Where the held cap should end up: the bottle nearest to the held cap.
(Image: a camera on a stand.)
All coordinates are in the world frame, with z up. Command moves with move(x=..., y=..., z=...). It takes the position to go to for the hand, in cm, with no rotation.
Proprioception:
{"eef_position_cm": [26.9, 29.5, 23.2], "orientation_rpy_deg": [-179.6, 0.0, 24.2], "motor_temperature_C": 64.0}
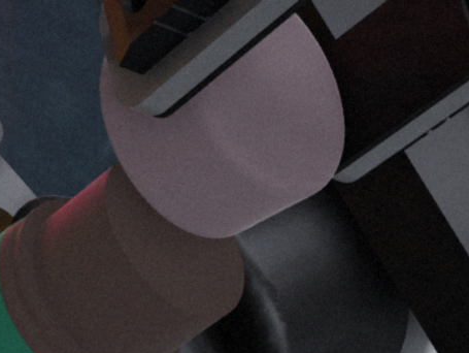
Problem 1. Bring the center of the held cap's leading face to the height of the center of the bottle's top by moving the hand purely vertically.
move(x=26.9, y=29.5, z=22.5)
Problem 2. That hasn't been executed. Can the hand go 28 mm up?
move(x=26.9, y=29.5, z=26.0)
